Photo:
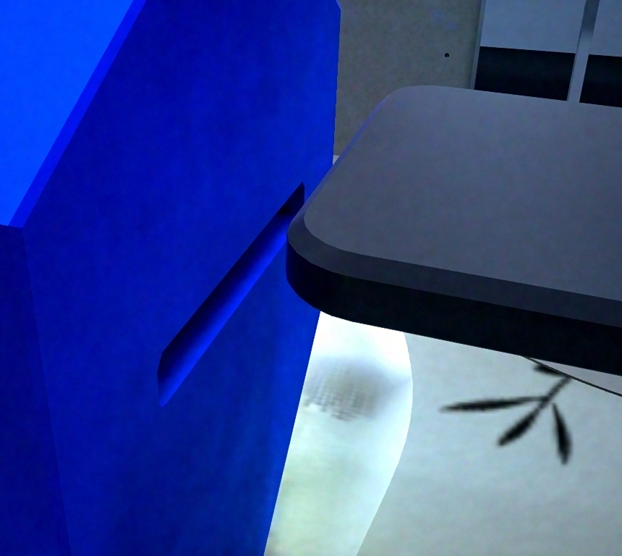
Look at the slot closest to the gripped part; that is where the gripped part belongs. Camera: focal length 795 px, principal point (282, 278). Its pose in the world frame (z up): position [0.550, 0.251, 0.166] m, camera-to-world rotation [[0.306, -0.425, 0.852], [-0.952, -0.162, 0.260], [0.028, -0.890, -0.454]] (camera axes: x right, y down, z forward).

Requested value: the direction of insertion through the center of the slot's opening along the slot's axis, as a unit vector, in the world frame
[0.00, 1.00, 0.00]

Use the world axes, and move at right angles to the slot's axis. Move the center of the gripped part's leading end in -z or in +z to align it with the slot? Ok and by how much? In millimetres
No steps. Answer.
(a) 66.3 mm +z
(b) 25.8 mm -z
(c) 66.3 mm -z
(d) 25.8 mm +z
b

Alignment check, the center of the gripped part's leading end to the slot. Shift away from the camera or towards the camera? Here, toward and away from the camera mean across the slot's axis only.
Away

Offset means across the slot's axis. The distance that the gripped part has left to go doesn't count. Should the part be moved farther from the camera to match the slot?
Yes

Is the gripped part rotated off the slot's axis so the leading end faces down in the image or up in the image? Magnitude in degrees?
1 degree up

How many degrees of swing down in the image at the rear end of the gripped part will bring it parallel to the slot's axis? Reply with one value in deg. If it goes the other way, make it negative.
-1

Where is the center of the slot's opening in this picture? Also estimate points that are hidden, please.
(246, 272)

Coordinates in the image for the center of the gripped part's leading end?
(341, 166)

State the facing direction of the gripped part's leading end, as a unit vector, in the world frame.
[0.00, 1.00, 0.02]

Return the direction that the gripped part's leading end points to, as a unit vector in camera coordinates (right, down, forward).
[-0.95, -0.18, 0.25]

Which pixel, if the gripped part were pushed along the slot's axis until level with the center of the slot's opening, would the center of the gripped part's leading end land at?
(230, 152)

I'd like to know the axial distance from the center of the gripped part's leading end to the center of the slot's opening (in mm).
18.7

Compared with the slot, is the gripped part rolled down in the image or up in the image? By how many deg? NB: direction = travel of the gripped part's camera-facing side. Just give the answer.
1 degree down

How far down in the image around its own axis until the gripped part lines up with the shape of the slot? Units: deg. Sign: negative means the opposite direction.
-1
